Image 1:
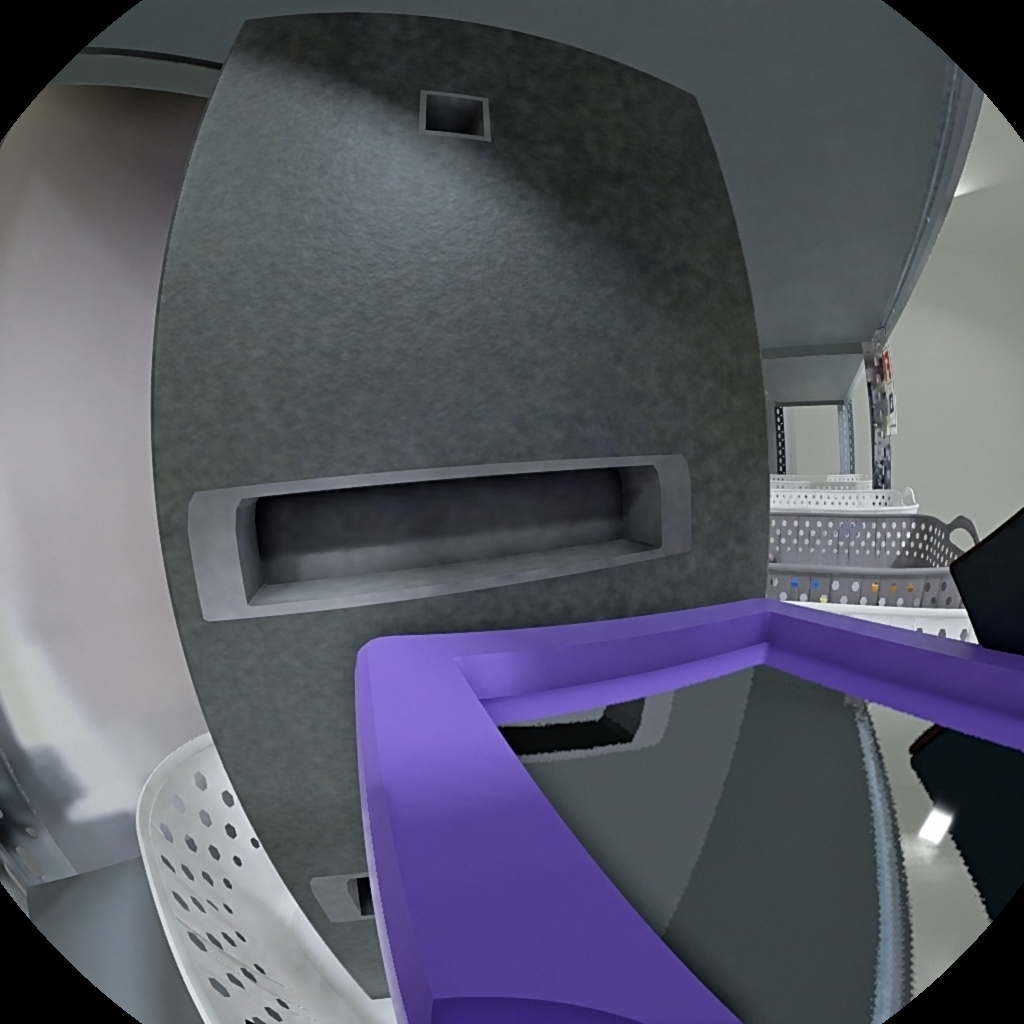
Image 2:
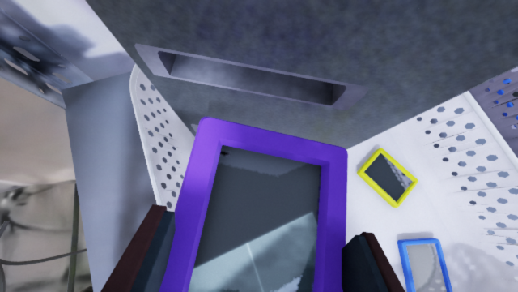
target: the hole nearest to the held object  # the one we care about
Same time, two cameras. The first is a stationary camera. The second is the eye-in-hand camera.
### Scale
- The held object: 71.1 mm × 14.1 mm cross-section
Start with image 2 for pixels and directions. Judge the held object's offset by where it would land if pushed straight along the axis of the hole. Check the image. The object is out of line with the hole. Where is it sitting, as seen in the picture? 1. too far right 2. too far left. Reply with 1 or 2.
1
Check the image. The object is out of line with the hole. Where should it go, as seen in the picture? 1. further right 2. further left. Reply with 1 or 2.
2
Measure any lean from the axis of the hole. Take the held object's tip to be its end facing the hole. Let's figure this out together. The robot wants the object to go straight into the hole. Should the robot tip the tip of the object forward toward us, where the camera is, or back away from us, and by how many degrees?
Forward toward us, 3 degrees.
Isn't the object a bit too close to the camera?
No
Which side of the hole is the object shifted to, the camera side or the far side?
The far side, 20.3 mm.
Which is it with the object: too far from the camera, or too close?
Too far from the camera, 20.3 mm.
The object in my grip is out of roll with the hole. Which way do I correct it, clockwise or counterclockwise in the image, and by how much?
Counterclockwise, by 7°.
